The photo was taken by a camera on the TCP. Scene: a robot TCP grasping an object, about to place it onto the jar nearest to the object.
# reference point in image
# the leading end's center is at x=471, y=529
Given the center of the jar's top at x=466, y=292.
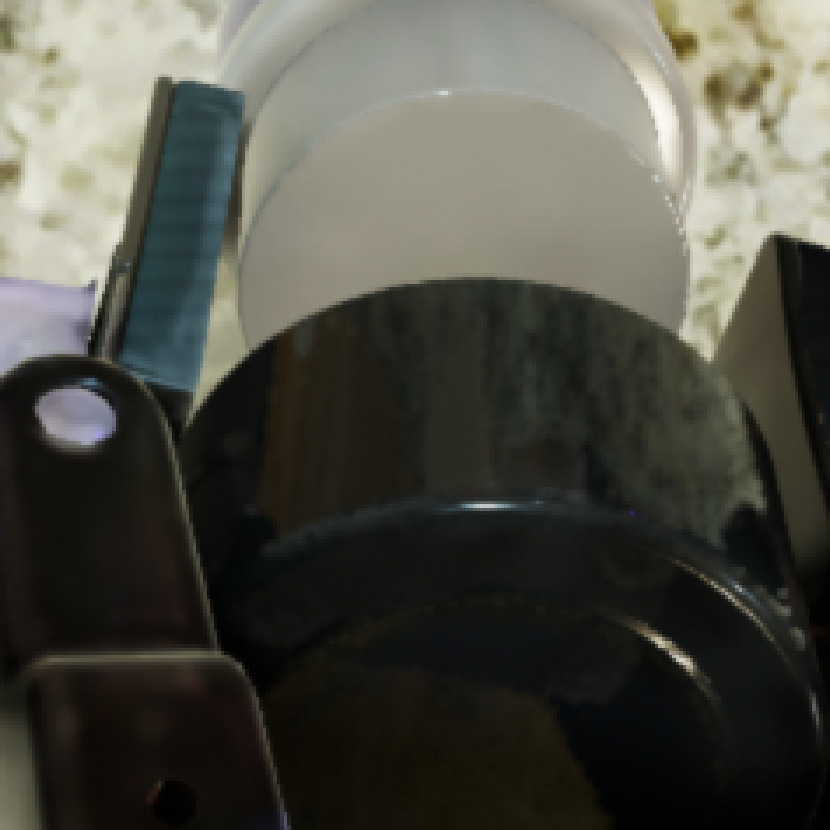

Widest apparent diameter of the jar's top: 455 px
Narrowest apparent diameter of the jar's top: 385 px
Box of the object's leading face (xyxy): [160, 275, 777, 755]
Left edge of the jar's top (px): x=236, y=320
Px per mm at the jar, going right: 11.8
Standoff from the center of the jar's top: 27.1 mm
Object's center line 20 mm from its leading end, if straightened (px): x=494, y=746
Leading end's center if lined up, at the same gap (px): x=492, y=507
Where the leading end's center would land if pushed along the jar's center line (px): x=448, y=312
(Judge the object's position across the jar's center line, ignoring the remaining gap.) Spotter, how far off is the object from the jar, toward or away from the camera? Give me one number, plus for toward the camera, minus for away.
-1.8 mm
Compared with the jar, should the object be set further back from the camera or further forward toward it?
Further forward
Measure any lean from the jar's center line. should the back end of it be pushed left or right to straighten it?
right
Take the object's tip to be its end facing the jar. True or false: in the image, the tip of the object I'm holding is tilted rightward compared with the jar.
True
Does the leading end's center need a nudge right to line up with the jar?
Yes
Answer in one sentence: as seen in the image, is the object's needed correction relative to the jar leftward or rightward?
Its needed correction is rightward.
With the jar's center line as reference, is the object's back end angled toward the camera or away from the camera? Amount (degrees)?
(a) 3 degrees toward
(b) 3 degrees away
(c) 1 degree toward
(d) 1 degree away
b
